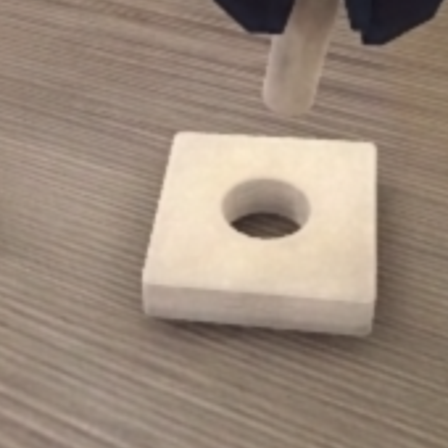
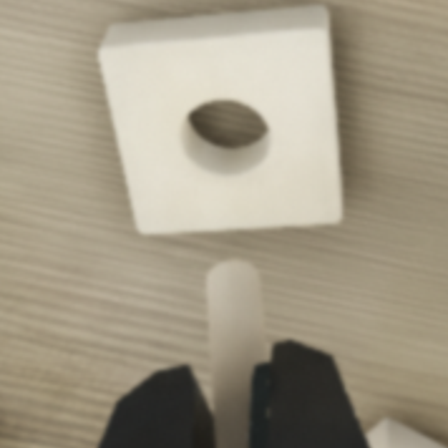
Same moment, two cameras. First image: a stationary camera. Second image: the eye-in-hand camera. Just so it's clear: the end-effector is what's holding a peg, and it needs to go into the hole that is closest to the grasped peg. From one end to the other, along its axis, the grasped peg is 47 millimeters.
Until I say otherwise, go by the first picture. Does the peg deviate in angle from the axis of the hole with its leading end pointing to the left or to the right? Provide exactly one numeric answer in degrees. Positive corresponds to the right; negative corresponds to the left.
-7

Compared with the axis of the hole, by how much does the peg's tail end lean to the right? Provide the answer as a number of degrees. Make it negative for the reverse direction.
7

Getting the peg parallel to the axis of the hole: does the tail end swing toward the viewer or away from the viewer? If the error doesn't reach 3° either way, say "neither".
away

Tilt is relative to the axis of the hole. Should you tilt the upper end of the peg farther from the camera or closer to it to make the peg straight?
farther

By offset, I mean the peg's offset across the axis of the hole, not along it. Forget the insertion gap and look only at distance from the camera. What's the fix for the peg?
Move it away from the camera.

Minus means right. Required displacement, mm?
3.1 mm

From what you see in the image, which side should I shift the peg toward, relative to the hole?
The left
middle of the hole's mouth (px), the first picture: [266, 206]
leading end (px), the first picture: [287, 98]
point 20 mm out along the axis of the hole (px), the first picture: [268, 128]
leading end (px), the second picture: [232, 274]
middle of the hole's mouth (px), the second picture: [225, 139]
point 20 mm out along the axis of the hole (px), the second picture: [215, 201]
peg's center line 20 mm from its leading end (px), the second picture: [240, 376]
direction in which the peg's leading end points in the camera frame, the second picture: [-0.08, -0.66, 0.75]
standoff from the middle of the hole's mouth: 32.2 mm
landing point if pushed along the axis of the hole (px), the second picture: [246, 166]
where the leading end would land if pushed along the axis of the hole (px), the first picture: [281, 230]
